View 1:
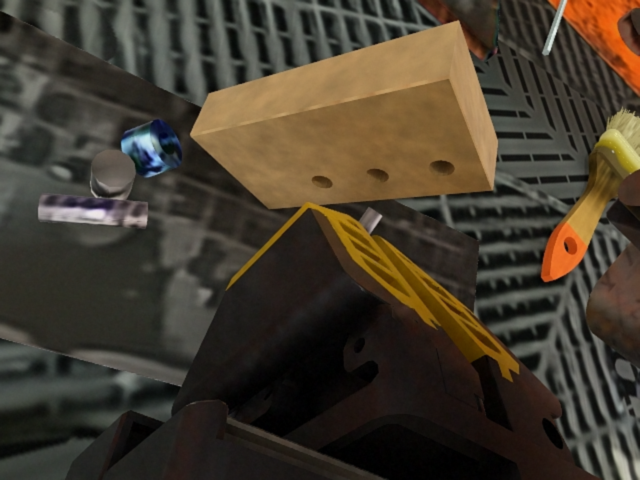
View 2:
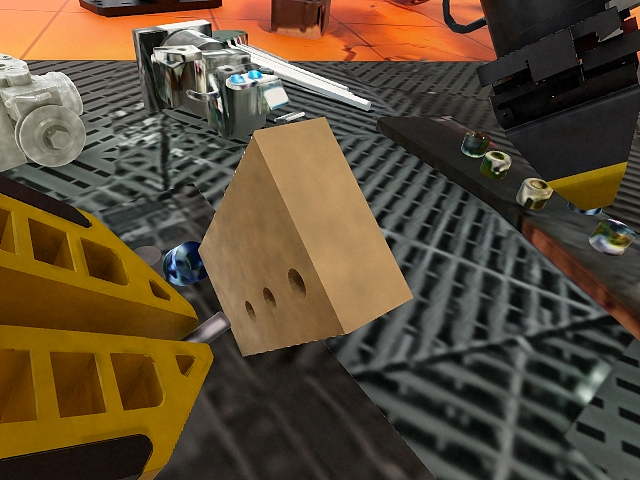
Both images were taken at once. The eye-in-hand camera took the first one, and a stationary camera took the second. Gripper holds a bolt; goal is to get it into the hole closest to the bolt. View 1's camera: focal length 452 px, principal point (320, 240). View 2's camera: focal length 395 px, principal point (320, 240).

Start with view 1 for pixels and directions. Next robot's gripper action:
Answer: Swing the bolt's rear end 21.3° right and 27.6° to the near side, pivoting on its leading end. Move the bolt 2 mm left and 1 mm to the far side. Then push it straight in.
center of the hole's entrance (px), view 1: (377, 175)
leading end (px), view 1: (375, 211)
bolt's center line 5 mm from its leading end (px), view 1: (366, 224)
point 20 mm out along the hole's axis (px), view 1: (364, 228)
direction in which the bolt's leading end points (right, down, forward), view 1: [0.56, -0.83, -0.08]
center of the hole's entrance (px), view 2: (269, 300)
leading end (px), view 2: (225, 319)
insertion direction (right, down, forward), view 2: [0.81, -0.31, 0.49]
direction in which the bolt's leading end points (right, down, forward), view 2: [0.81, -0.59, -0.03]
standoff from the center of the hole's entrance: 14 mm
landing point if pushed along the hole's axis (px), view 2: (272, 298)
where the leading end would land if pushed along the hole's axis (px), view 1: (383, 174)
